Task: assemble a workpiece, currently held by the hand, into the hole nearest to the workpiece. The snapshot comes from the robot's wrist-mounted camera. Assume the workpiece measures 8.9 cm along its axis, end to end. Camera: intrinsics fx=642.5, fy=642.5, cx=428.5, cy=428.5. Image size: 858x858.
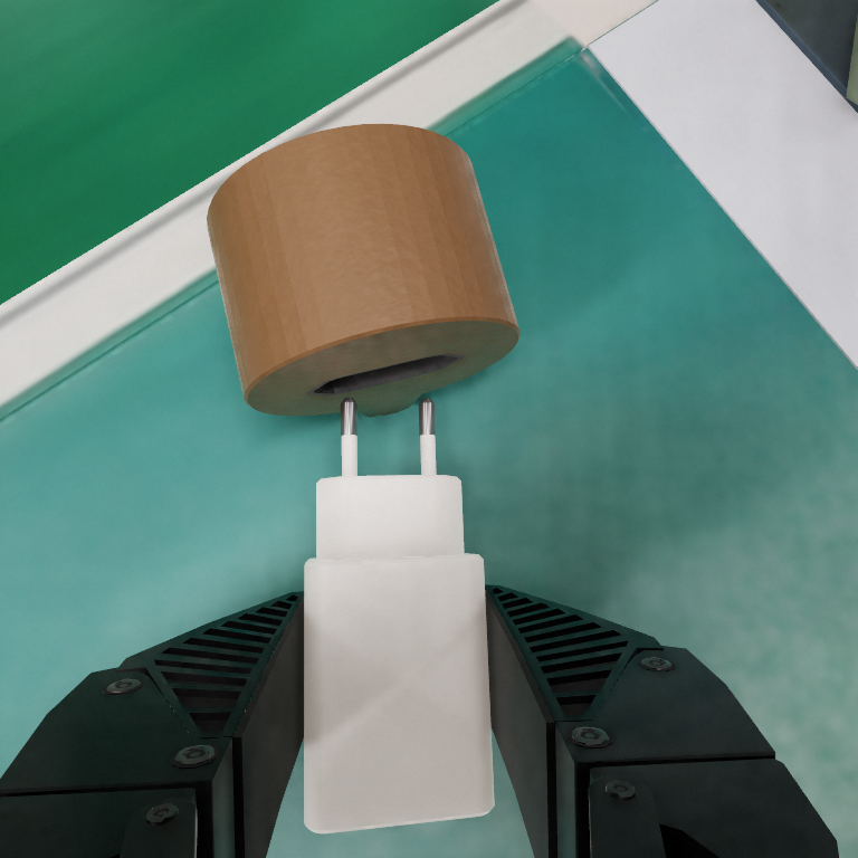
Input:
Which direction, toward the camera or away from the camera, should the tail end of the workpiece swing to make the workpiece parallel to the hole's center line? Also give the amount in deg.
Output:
0°
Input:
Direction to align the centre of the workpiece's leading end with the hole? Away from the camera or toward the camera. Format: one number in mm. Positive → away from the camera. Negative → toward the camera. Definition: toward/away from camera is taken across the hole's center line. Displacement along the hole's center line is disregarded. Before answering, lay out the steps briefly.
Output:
Leading end at (388, 398), hole at (386, 375)
Gap along the axis ≈ 4.9 mm
Pushed straight in, it lands at (383, 379)
Its miss has a component of 3.0 px away from the camera
Scale that way ≈ 1.03 px/mm
Offset = 3.0 / 1.03 = 2.9 mm
Final answer: -2.9
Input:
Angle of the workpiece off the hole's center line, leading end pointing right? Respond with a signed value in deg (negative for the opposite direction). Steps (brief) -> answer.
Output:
Leading end at (388, 398)
50 mm back along its center line: (392, 615)
If it were straight, that would be at (440, 607)
The difference has a component of 48.0 px left
At about 4.43 px/mm, that's 48.0 / 4.43 = 10.8 mm
Its tail end leans asin(10.8 / 50) = 12° that way, so its leading end points right
Final answer: 12
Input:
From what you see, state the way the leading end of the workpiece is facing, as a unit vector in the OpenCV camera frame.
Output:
[-0.03, -0.99, 0.17]
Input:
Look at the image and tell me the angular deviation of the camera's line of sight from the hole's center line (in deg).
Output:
76°
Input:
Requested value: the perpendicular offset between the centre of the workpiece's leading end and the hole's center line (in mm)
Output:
3.1 mm
